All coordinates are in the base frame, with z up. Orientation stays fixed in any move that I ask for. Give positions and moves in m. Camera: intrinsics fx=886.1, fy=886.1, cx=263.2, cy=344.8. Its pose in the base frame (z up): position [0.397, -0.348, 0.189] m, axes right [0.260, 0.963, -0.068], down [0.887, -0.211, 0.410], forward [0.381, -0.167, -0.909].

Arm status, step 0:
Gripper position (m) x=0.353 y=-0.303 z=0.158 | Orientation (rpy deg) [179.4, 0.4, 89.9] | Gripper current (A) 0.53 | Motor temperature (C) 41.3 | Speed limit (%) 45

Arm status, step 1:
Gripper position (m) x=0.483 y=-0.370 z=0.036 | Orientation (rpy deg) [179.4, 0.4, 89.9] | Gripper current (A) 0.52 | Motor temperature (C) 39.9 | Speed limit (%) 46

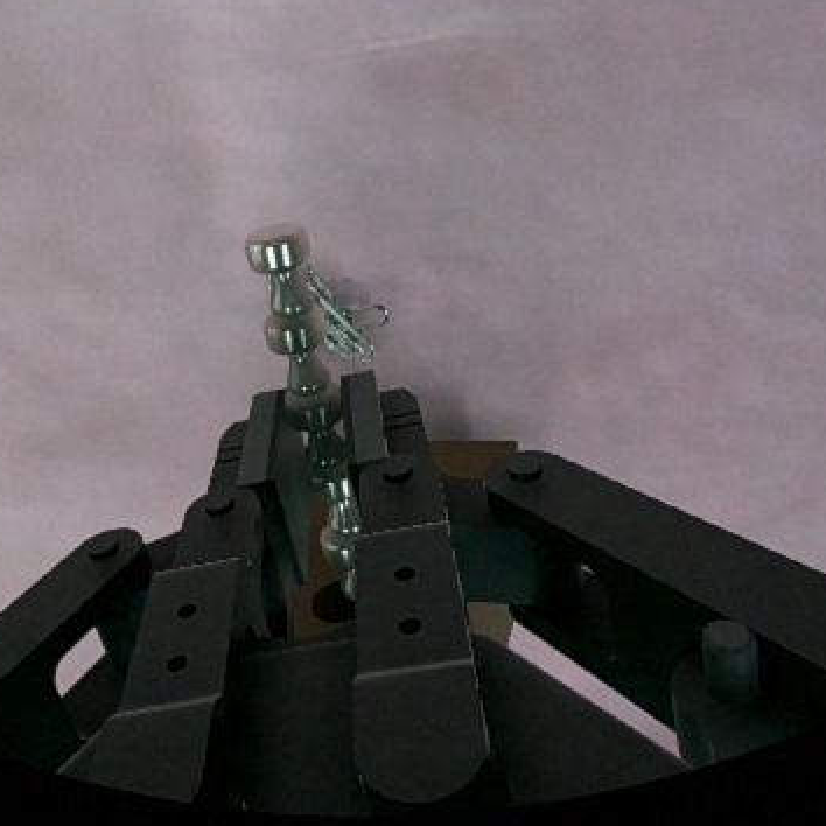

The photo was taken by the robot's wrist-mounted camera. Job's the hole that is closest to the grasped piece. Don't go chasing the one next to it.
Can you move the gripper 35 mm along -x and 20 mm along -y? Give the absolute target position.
x=0.448 y=-0.390 z=0.036
